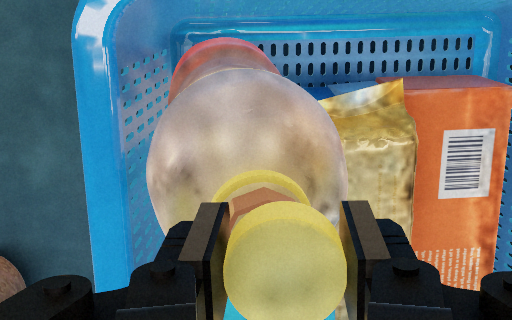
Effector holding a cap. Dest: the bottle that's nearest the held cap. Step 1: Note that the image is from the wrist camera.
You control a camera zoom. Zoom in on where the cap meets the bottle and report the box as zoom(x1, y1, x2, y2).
zoom(120, 80, 360, 320)
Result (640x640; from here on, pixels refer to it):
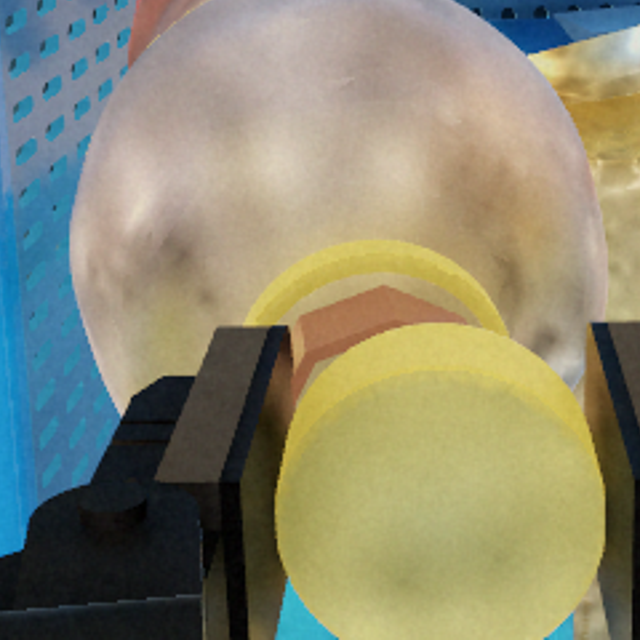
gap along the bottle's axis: 5.7 mm
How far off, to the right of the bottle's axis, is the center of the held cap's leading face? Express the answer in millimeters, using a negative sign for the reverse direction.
+3.8
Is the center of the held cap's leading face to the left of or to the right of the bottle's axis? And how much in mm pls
3.8 mm right
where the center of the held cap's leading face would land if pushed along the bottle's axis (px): [430, 437]
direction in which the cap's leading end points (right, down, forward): [0.03, -0.27, 0.96]
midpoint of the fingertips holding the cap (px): [439, 444]
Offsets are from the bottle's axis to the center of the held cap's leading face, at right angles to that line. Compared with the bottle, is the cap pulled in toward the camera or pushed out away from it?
Pushed out
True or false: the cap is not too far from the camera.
False
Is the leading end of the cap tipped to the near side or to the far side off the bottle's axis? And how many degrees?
4° to the far side
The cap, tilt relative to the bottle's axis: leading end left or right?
right
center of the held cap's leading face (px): [438, 463]
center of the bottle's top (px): [388, 434]
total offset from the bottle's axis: 4.2 mm
